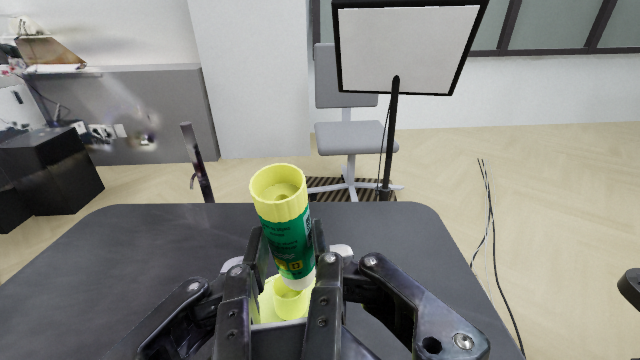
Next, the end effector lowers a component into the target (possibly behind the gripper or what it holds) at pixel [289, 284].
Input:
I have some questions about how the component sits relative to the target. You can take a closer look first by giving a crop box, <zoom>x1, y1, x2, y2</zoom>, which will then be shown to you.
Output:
<zoom>170, 160, 370, 360</zoom>
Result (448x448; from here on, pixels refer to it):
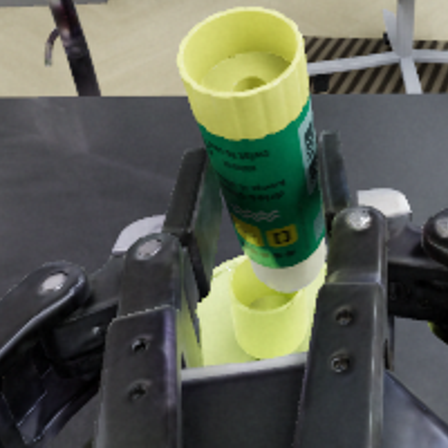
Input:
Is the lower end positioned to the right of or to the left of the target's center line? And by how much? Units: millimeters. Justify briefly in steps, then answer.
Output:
Lower end at [289, 259], target at [267, 279]
Gap along the axis ≈ 20.1 mm
Pushed straight in, it lands at [292, 295]
Its miss has a component of 23.9 px right
Scale that way ≈ 2.62 px/mm
Offset = 23.9 / 2.62 = 9.1 mm
=> Right, 9.1 mm
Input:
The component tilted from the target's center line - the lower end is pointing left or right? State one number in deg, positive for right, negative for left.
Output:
+5
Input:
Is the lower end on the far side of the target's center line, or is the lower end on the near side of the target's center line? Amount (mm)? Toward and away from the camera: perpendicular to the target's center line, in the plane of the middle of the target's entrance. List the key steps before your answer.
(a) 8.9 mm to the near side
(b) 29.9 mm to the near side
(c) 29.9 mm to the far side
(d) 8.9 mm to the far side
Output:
Lower end at [289, 259], target at [267, 279]
Gap along the axis ≈ 20.1 mm
Pushed straight in, it lands at [292, 295]
Its miss has a component of 19.3 px to the near side
Scale that way ≈ 2.18 px/mm
Offset = 19.3 / 2.18 = 8.9 mm
=> a
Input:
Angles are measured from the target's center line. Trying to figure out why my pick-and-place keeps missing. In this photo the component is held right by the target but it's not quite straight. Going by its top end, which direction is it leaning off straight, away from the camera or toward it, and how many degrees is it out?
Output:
Toward the camera, 14°
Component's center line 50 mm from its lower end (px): [272, 185]
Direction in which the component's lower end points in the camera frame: [0.05, 0.71, 0.71]
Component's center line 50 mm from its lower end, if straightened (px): [281, 153]
